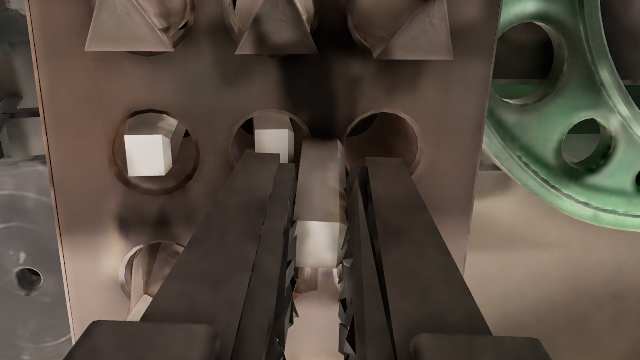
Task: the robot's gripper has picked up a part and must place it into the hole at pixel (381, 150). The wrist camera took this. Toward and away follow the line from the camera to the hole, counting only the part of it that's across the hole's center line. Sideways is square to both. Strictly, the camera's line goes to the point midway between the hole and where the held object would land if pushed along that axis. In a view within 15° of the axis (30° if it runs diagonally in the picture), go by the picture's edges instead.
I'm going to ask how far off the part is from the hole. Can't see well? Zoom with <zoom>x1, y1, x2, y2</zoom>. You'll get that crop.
<zoom>160, 0, 520, 360</zoom>
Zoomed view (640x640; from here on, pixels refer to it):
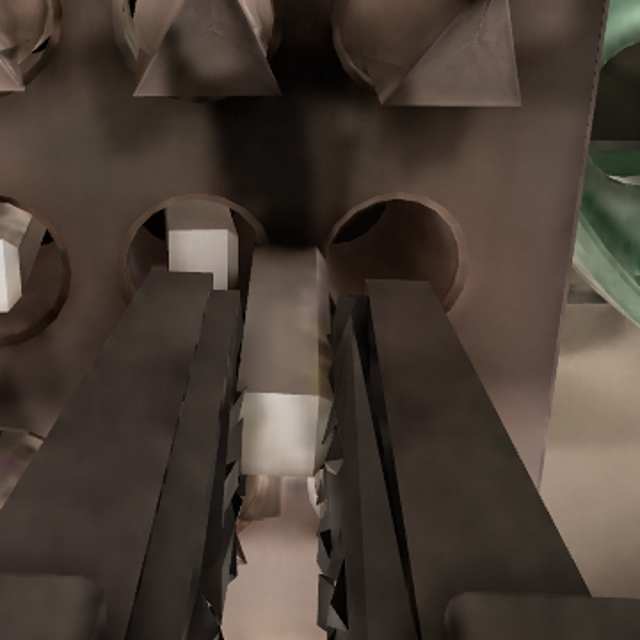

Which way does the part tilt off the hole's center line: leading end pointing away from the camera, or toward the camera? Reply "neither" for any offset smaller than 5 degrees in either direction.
neither

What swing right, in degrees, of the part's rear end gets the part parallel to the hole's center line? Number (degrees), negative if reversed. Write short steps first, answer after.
Leading end at (289, 278)
20 mm back along its center line: (284, 405)
If it were straight, that would be at (331, 373)
The difference has a component of 57.7 px left
At about 15.48 px/mm, that's 57.7 / 15.48 = 3.7 mm
Its rear end leans asin(3.7 / 20) = 11° that way, so its leading end points right
Answer: 11

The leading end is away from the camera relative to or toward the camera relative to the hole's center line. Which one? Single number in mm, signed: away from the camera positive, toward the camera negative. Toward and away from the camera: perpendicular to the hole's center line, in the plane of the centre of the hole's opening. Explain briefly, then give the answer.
Leading end at (289, 278), hole at (394, 267)
Gap along the axis ≈ 2.1 mm
Pushed straight in, it lands at (286, 270)
Its miss has a component of 54.4 px toward the camera
Scale that way ≈ 10.99 px/mm
Offset = 54.4 / 10.99 = 4.9 mm
Answer: -4.9

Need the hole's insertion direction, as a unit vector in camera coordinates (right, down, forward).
[-0.13, -0.34, 0.93]

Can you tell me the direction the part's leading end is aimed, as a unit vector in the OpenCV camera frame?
[0.02, -0.45, 0.89]

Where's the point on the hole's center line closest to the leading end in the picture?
(400, 275)

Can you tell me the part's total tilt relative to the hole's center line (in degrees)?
11 degrees
